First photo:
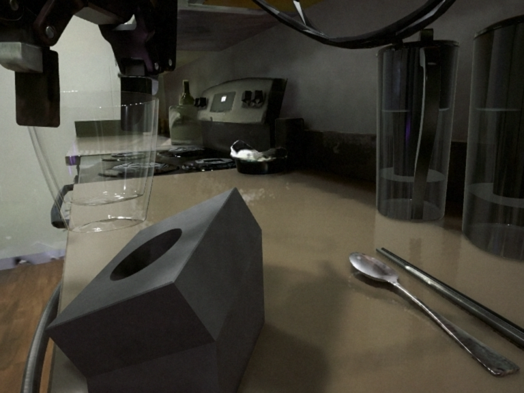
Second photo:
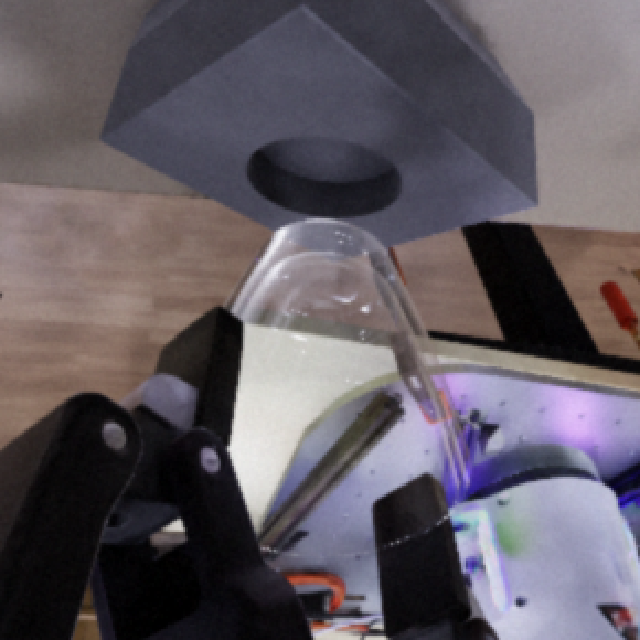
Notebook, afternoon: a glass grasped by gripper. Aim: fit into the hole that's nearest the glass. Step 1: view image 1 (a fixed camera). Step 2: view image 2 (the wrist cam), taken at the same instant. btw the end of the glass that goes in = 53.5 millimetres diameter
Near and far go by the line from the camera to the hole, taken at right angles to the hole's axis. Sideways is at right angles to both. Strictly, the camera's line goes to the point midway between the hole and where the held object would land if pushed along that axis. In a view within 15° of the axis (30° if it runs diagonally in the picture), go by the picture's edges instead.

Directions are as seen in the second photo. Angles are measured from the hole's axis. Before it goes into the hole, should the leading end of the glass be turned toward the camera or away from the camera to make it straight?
toward
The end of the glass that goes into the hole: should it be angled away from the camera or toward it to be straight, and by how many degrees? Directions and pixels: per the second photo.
Toward the camera, 27°
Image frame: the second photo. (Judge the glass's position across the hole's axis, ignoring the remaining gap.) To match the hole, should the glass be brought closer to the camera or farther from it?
Closer
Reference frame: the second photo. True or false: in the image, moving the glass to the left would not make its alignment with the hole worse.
True
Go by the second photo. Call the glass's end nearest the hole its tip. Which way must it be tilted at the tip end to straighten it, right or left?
right
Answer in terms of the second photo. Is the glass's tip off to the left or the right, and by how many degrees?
The left, 3°
